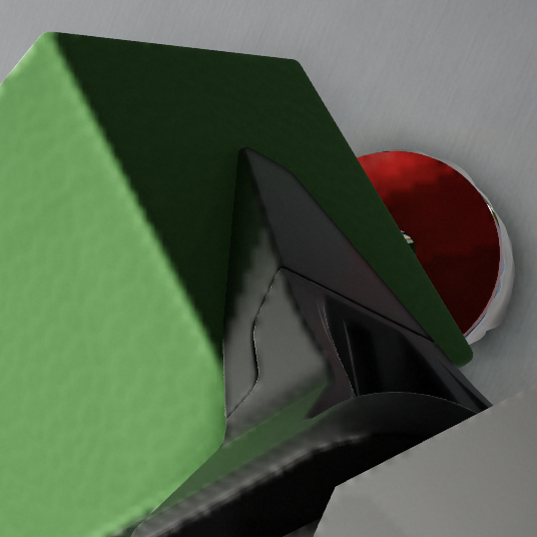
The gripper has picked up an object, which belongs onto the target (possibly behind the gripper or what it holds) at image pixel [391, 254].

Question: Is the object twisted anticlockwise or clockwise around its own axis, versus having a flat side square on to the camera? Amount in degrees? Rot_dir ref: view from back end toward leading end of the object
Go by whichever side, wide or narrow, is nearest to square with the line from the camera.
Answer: Anticlockwise, 21°

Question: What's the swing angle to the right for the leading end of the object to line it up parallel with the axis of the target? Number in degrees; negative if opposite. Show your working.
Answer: Leading end at (262,289)
50 mm back along its center line: (68,327)
If it were straight, that would be at (153,276)
The difference has a component of 94.1 px to the left
At about 6.19 px/mm, that's 94.1 / 6.19 = 15.2 mm
Its back end leans asin(15.2 / 50) = 18° that way, so its leading end points to the right
Final answer: -18

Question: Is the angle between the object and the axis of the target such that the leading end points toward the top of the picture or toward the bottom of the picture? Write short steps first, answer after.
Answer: Leading end at (262,289)
50 mm back along its center line: (68,327)
If it were straight, that would be at (153,276)
The difference has a component of 49.9 px toward the bottom of the picture
At about 6.91 px/mm, that's 49.9 / 6.91 = 7.2 mm
Its back end leans asin(7.2 / 50) = 8° that way, so its leading end points toward the top of the picture
Final answer: Up

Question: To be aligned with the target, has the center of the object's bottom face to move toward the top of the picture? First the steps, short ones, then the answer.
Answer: Leading end at (262,289), target at (391,254)
Gap along the axis ≈ 20.8 mm
Pushed straight on, it lands at (292,293)
Its miss has a component of 36.6 px toward the bottom of the picture
Scale that way ≈ 4.91 px/mm
Offset = 36.6 / 4.91 = 7.5 mm
Final answer: Yes
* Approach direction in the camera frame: [0.40, 0.05, 0.91]
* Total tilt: 20°
